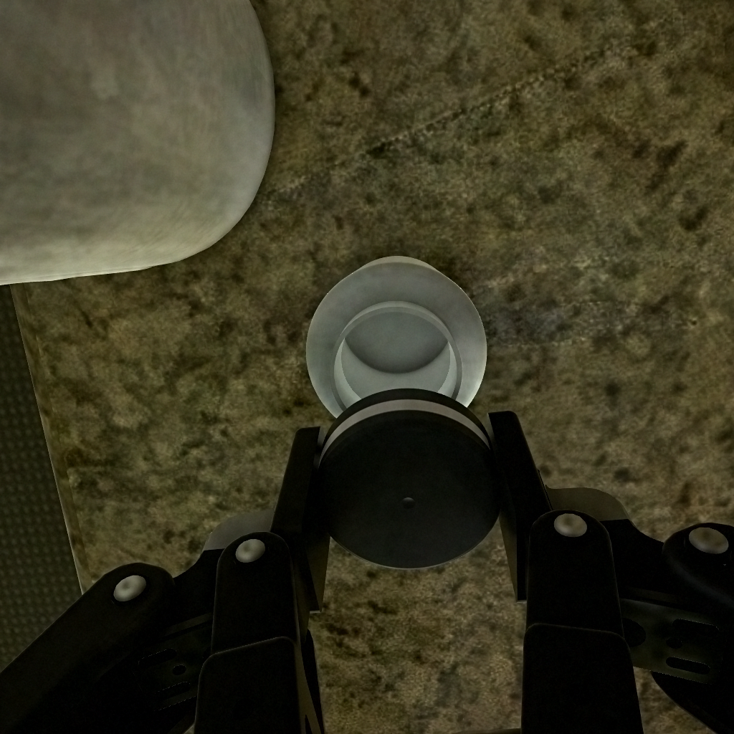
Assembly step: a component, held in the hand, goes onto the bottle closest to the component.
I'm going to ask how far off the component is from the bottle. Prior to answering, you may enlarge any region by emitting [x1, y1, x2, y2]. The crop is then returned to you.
[230, 240, 630, 640]
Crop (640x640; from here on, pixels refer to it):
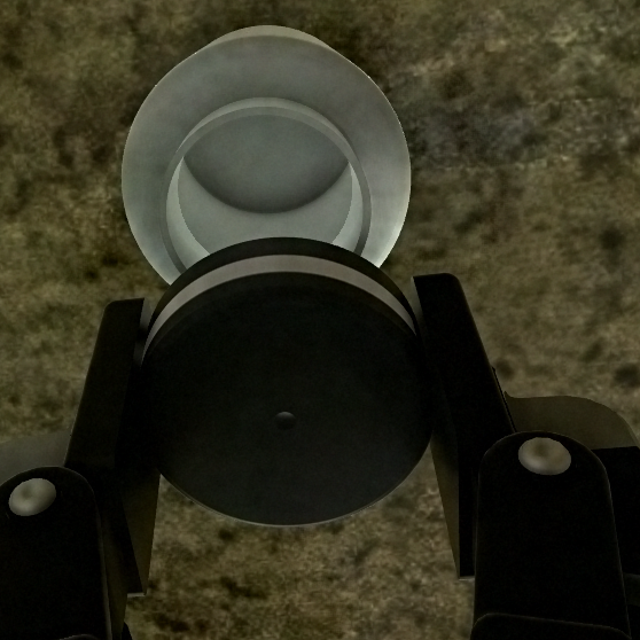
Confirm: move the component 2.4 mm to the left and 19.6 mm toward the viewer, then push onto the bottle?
No. Tilt the component's tail end 14 degrees toward the viewer, pivoting on its leading end. Then make that move, and slide it straight on.
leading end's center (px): (282, 355)
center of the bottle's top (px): (263, 213)
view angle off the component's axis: 36 degrees
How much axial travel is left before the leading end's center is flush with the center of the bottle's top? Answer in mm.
Can't tell exactly when looking along the axis: about 0 to 11 mm. A side view would help.
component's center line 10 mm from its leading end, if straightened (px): (283, 383)
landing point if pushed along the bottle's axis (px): (281, 337)
